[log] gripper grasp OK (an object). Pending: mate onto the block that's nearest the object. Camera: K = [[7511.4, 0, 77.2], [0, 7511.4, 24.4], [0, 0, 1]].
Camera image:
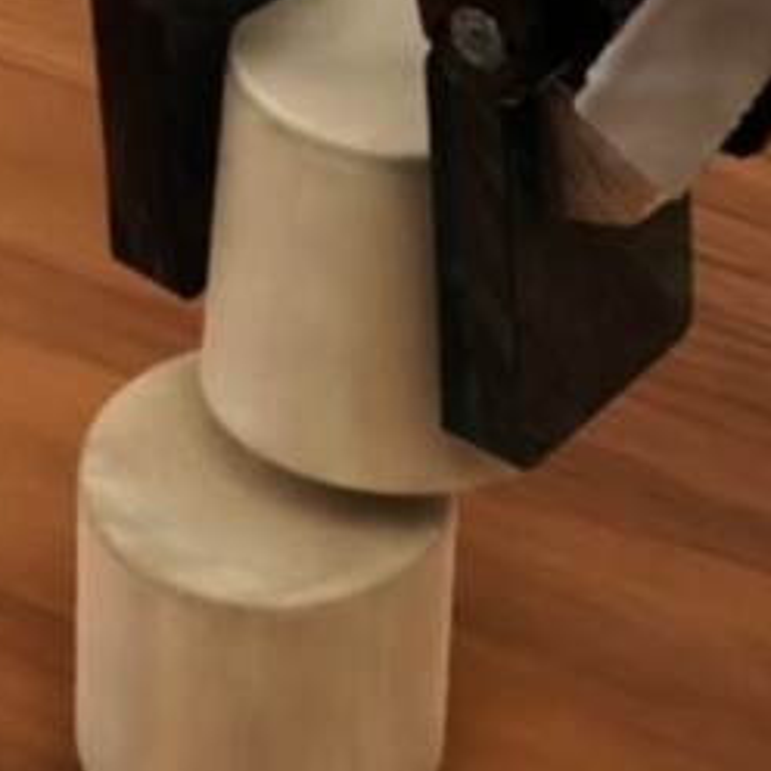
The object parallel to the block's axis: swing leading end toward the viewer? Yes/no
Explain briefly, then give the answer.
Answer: Leading end at (389, 392)
30 mm back along its center line: (421, 55)
If it were straight, that would be at (398, 96)
The difference has a component of 46.8 px away from the viewer
At about 8.97 px/mm, that's 46.8 / 8.97 = 5.2 mm
Its upper end leans asin(5.2 / 30) = 10° that way, so its leading end points toward the viewer
=> no

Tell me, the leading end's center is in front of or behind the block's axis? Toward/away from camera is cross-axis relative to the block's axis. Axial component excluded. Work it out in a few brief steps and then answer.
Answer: Leading end at (389, 392), block at (268, 466)
Gap along the axis ≈ 2.9 mm
Pushed straight on, it lands at (388, 419)
Its miss has a component of 50.4 px away from the viewer
Scale that way ≈ 9.18 px/mm
Offset = 50.4 / 9.18 = 5.5 mm
=> behind

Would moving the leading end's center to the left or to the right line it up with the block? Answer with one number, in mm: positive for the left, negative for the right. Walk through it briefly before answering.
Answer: Leading end at (389, 392), block at (268, 466)
Gap along the axis ≈ 2.9 mm
Pushed straight on, it lands at (388, 419)
Its miss has a component of 119.2 px to the right
Scale that way ≈ 13.17 px/mm
Offset = 119.2 / 13.17 = 9.1 mm
=> +9.1

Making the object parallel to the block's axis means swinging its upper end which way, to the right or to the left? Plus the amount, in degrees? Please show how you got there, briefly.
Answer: Leading end at (389, 392)
30 mm back along its center line: (421, 55)
If it were straight, that would be at (398, 96)
The difference has a component of 22.8 px to the right
At about 13.6 px/mm, that's 22.8 / 13.6 = 1.7 mm
Its upper end leans asin(1.7 / 30) = 3° that way, so its leading end points to the left
=> left, 3°
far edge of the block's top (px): (272, 335)
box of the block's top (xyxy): [77, 336, 457, 602]
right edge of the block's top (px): (459, 471)
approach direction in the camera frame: [0.01, 0.76, 0.66]
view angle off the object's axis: 56°
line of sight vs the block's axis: 46°
